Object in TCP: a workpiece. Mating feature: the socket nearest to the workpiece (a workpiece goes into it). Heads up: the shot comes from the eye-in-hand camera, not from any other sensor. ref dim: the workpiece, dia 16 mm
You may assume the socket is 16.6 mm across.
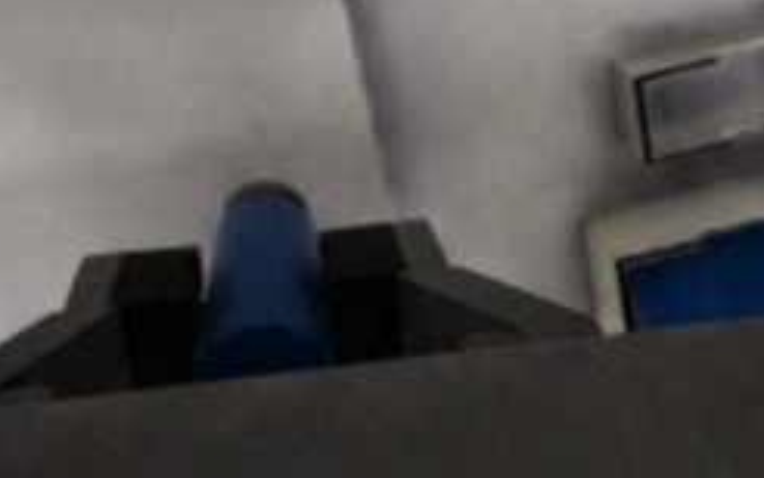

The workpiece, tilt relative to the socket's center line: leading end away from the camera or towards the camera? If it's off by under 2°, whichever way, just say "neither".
away

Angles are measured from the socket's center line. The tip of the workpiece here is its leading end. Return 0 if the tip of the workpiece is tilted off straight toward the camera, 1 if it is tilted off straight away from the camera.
1

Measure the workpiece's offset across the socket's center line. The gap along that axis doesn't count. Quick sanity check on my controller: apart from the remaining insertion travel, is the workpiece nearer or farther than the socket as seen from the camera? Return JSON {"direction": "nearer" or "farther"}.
{"direction": "nearer"}

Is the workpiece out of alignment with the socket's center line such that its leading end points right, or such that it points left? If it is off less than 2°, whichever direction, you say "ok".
ok

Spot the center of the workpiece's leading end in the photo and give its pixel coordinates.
(266, 244)

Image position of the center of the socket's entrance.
(265, 223)

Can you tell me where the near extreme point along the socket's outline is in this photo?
(264, 181)

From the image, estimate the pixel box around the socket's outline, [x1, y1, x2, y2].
[220, 181, 309, 263]

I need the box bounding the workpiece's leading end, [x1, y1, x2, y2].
[214, 194, 317, 292]

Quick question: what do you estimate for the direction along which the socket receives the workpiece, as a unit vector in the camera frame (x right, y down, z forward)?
[-0.09, -0.28, 0.96]

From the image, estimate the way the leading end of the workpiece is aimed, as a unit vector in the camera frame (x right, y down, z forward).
[-0.07, -0.17, 0.98]

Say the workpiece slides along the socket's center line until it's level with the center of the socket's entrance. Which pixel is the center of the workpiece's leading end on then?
(264, 173)

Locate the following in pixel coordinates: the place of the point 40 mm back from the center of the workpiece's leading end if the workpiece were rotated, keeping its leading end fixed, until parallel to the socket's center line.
(270, 394)
